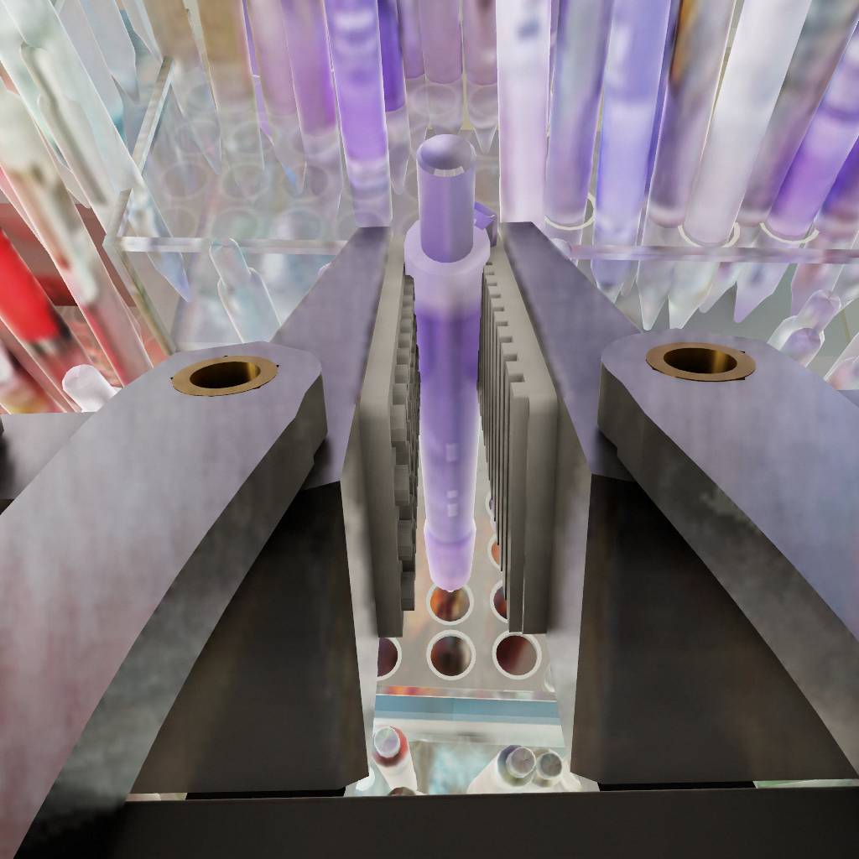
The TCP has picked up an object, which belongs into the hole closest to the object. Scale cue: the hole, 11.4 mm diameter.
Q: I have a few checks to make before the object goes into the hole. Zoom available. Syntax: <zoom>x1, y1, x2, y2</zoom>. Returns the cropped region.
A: <zoom>390, 520, 510, 640</zoom>
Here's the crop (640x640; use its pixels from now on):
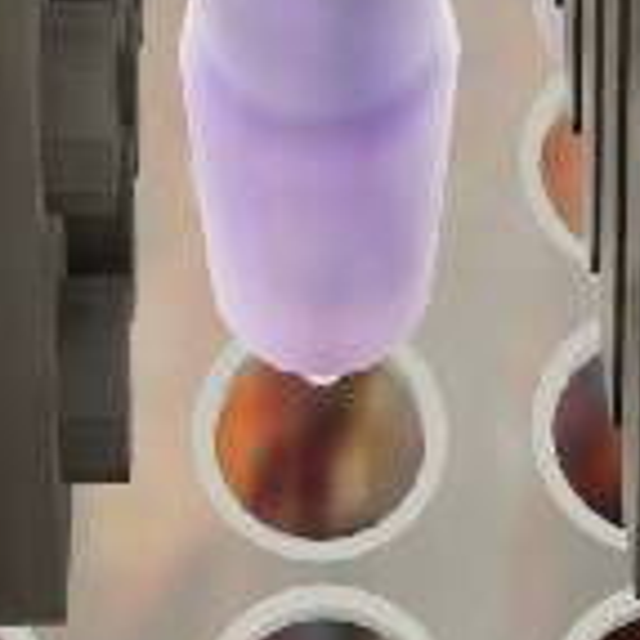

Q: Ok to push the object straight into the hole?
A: Yes. It's lined up and straight, so guide it straight in.

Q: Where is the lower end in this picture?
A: (322, 370)

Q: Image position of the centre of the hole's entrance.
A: (319, 432)

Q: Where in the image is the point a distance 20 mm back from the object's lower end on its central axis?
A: (321, 240)

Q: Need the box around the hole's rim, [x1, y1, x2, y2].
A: [211, 327, 426, 539]

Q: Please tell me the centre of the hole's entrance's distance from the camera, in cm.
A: 22.5 cm

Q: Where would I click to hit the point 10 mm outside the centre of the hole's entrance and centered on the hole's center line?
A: (320, 380)

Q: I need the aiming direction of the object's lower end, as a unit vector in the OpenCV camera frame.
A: [0.03, 0.48, 0.88]

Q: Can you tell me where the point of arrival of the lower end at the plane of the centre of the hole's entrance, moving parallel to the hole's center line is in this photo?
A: (320, 461)
